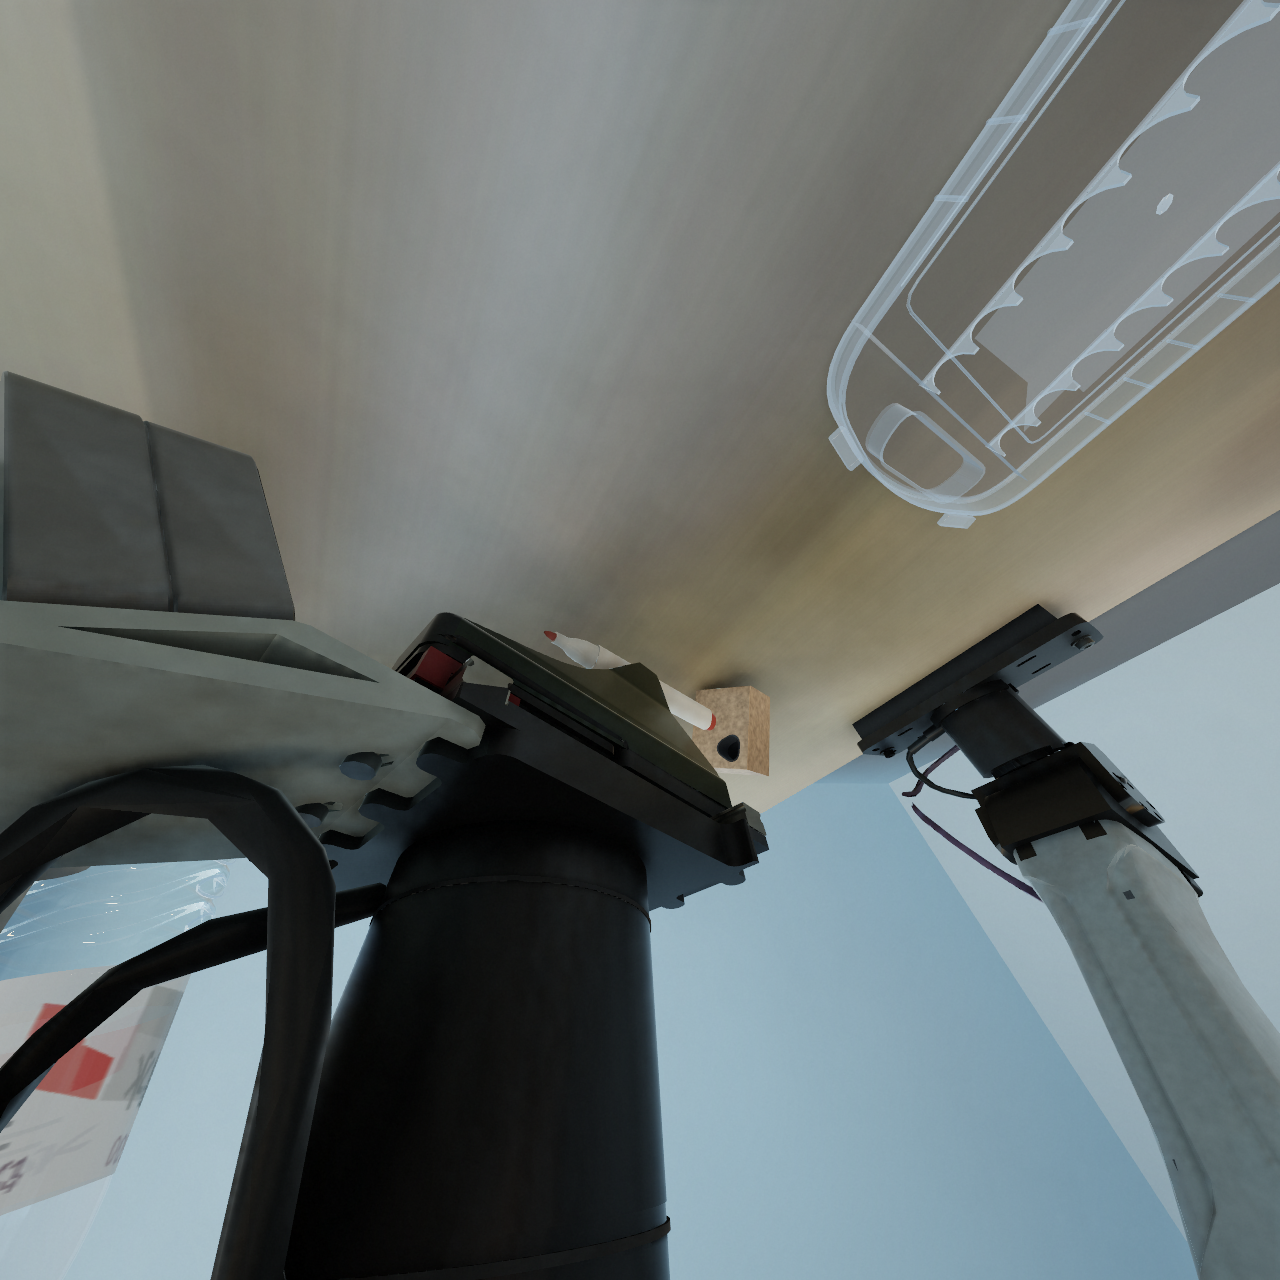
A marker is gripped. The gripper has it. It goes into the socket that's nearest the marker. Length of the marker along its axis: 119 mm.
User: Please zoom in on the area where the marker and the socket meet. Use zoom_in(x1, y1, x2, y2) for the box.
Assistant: zoom_in(640, 660, 760, 780)
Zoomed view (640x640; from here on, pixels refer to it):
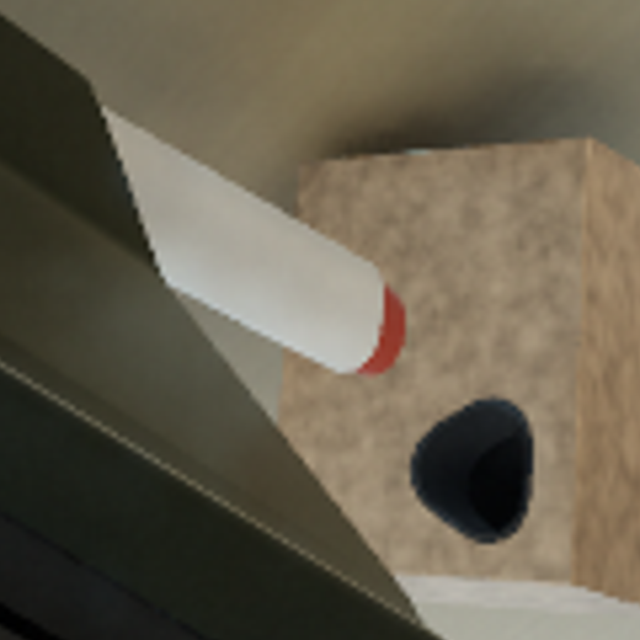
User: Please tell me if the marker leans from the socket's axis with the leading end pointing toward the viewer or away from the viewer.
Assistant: Toward
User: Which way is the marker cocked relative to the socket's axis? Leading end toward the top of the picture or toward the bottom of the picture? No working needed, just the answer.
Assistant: Down
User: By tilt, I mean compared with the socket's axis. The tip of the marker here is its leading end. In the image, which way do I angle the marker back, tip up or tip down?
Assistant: Tip up
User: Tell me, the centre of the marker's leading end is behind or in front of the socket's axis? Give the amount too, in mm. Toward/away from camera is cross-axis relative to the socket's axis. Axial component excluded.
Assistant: 1 mm in front
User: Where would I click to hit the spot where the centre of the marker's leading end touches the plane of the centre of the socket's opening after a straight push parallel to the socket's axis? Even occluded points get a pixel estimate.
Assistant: (509, 390)
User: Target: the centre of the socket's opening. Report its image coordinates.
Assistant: (476, 469)
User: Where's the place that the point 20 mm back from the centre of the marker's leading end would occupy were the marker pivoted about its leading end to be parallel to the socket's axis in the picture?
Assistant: (269, 290)
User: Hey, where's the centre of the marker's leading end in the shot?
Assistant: (373, 333)
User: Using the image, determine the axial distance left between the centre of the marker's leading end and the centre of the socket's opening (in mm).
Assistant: 30
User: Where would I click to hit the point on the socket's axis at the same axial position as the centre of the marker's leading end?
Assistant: (336, 418)
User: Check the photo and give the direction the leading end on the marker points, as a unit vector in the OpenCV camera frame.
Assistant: [0.67, 0.44, 0.59]
